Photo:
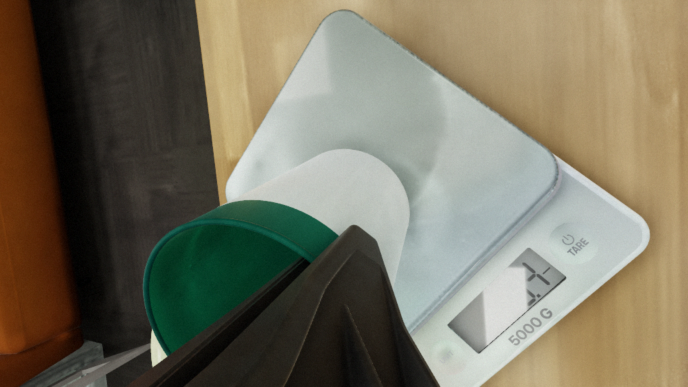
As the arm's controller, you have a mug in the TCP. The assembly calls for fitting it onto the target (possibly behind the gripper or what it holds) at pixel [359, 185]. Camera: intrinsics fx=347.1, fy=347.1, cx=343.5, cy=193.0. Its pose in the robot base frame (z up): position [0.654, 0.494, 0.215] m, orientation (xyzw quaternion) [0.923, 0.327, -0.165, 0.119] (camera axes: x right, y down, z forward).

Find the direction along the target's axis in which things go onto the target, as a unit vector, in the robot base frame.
[0.00, 0.00, -1.00]
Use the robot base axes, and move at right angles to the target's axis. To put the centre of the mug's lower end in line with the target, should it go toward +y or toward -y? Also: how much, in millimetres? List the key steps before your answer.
Move toward the bottom of the picture ≈ -9.7 mm, along [0.85, -0.53, 0.00]
Move away from the viewer ≈ -4.1 mm, along [-0.53, -0.85, 0.00]
y: -9.7 × -0.53 + -4.1 × -0.85 = 8.6 mm
Answer: 8.6 mm +y
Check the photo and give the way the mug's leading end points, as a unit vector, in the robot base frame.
[-0.20, 0.14, -0.97]
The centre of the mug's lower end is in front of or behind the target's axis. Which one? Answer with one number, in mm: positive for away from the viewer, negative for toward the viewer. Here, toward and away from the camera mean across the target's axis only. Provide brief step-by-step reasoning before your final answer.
Leading end at [349, 207], target at [359, 185]
Gap along the axis ≈ 14.3 mm
Pushed straight on, it lands at [358, 203]
Its miss has a component of 6.7 px away from the viewer
Scale that way ≈ 1.61 px/mm
Offset = 6.7 / 1.61 = 4.2 mm
Answer: 4.2
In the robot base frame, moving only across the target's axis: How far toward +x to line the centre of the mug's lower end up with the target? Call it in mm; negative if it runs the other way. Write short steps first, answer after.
Move toward the bottom of the picture ≈ -9.7 mm, along [0.85, -0.53, 0.00]
Move away from the viewer ≈ -4.1 mm, along [-0.53, -0.85, 0.00]
x: -9.7 × 0.85 + -4.1 × -0.53 = -6.1 mm
Answer: -6.1
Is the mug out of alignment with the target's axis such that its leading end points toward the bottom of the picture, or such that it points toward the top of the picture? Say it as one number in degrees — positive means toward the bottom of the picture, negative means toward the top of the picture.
-14
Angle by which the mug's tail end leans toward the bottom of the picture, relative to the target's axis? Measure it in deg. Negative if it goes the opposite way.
14
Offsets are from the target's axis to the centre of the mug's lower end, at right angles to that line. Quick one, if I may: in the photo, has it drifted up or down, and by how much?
Down, 9.7 mm
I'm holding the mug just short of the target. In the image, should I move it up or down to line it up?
up
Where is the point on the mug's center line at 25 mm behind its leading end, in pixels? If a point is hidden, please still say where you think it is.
[334, 227]
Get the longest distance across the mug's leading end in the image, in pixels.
120
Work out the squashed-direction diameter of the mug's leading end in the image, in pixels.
105
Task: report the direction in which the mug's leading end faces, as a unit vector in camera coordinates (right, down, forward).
[0.31, -0.34, 0.89]
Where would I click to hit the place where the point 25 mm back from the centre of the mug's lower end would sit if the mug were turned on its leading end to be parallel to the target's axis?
[330, 215]
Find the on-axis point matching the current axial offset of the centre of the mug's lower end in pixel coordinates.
[350, 188]
